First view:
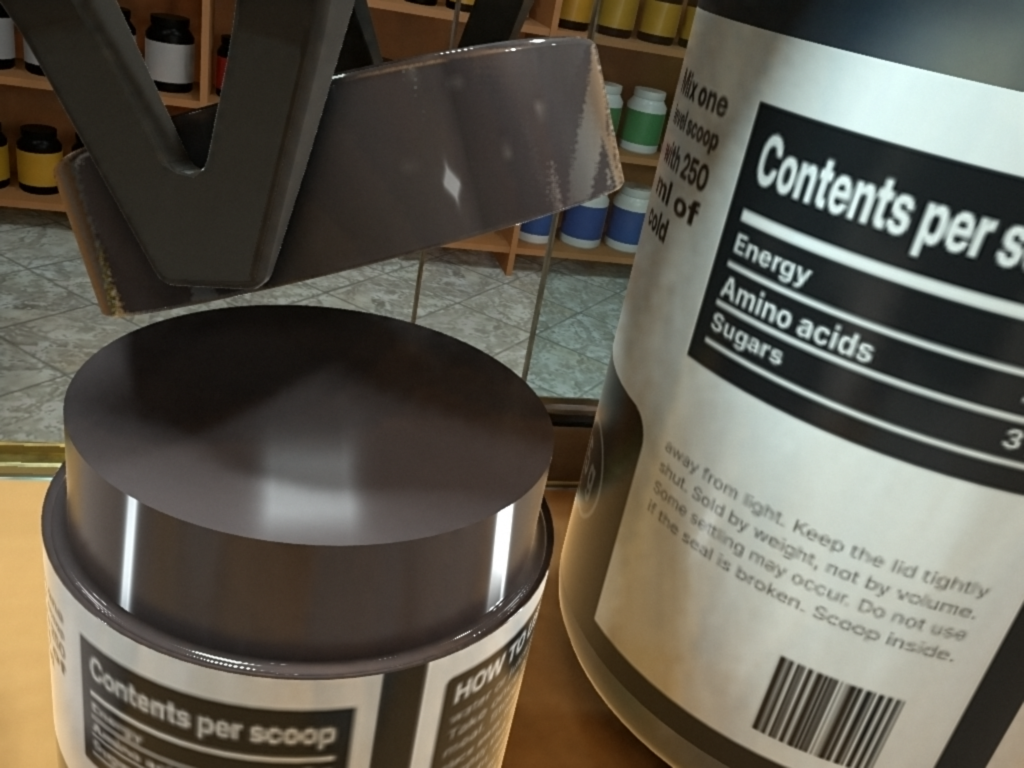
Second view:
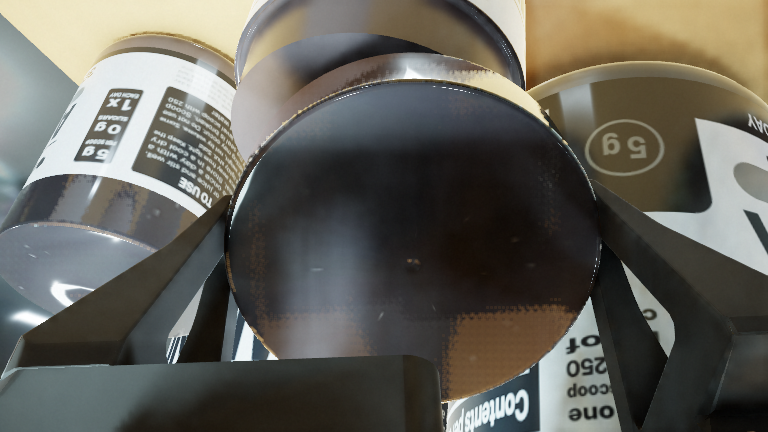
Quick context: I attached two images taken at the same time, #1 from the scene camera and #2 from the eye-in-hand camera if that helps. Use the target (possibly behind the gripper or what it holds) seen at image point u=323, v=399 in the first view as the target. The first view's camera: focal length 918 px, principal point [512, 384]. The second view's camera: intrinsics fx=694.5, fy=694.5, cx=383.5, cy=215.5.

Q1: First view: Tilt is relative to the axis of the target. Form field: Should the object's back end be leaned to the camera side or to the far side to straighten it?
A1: The back end should be leaned 16° to the camera side.
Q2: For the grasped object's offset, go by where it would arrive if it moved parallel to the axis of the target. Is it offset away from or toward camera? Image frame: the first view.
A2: Away
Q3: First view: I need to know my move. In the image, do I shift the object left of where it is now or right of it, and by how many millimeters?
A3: Left of it, 5.4 mm
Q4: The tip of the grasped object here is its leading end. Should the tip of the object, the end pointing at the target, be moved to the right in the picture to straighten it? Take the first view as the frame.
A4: No
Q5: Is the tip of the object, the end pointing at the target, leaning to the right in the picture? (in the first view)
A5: Yes
